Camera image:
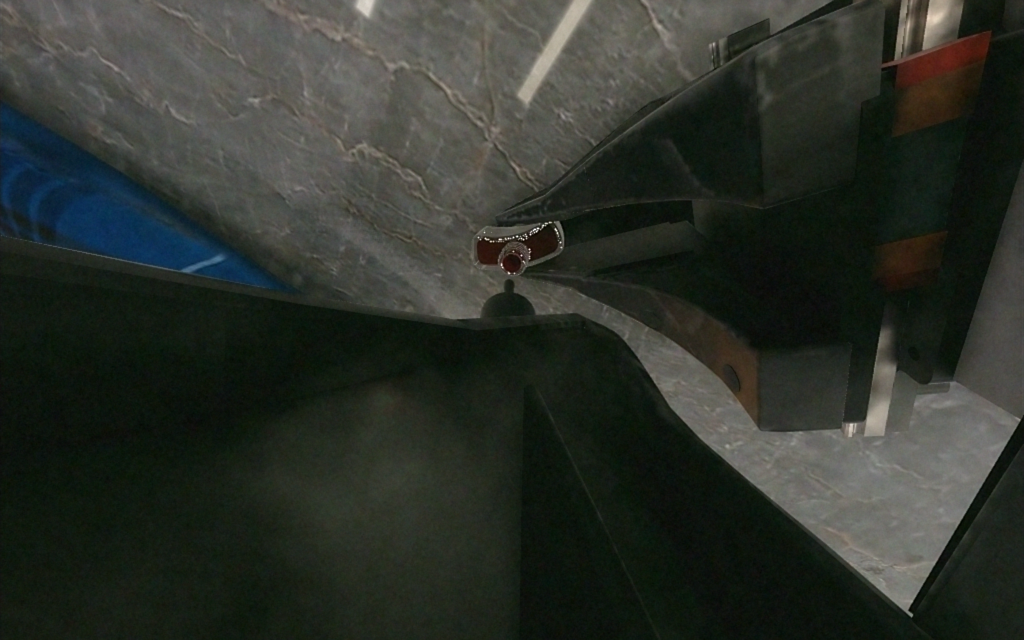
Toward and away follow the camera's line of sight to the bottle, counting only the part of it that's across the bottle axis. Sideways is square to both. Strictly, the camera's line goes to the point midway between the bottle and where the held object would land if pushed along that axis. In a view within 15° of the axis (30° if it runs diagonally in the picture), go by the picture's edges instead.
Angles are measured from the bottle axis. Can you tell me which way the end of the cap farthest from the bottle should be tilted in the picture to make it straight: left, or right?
Left

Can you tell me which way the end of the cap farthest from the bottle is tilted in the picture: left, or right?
Right

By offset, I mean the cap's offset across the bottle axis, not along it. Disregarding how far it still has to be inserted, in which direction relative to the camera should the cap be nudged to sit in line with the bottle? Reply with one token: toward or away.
away

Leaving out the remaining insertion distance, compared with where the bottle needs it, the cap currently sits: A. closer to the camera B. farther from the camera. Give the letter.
A

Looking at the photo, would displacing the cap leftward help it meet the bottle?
Yes
